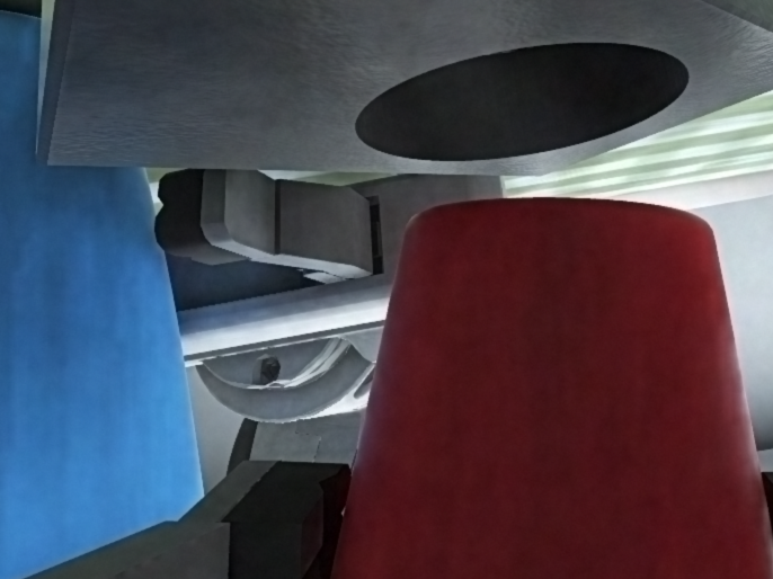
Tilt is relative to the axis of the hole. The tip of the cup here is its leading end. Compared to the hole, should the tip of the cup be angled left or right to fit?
Left.

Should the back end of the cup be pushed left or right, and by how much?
Right, 10°

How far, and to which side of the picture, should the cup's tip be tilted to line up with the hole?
10° to the left

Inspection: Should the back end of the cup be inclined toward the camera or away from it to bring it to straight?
The back end should be inclined 3° away from the camera.

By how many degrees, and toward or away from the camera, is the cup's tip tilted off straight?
3 degrees, away from the camera.

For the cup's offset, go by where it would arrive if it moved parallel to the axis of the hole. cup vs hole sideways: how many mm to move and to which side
2 mm, left
